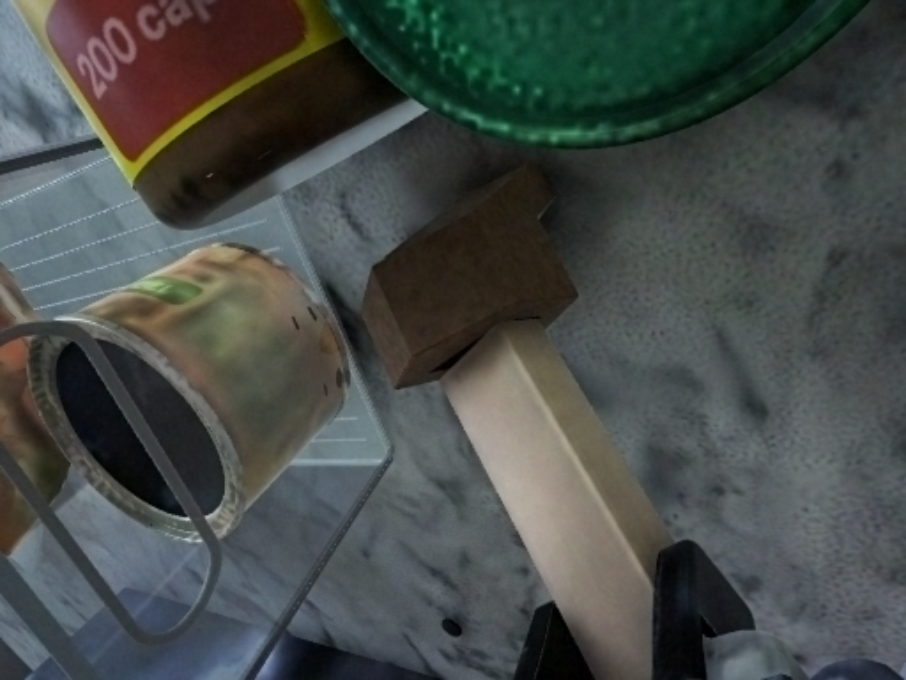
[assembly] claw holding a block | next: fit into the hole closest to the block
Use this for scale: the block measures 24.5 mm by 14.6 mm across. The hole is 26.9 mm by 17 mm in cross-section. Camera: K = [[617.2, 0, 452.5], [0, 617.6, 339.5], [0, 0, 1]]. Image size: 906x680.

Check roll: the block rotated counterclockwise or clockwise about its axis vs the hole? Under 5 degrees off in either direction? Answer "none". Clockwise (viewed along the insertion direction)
none

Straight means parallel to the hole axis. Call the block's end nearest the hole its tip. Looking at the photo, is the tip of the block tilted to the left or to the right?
To the left.

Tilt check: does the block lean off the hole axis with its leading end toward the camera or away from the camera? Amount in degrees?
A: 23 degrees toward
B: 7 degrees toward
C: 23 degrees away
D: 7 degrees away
D

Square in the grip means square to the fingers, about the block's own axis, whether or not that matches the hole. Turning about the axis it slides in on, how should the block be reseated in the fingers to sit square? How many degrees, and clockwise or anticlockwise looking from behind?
12 degrees clockwise

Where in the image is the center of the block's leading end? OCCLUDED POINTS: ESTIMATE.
[486, 349]

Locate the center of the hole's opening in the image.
[484, 344]

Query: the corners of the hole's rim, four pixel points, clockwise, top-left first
[427, 373], [502, 321], [543, 315], [470, 364]

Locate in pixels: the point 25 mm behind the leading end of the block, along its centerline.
[539, 441]

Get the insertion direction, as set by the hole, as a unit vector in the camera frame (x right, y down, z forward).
[-0.41, -0.88, 0.23]

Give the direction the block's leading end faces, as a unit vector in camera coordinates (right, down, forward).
[-0.45, -0.82, 0.36]

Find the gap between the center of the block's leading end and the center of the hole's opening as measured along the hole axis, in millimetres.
2.0 mm

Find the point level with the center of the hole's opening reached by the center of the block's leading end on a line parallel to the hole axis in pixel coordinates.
[483, 341]

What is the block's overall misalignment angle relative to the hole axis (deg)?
8 degrees
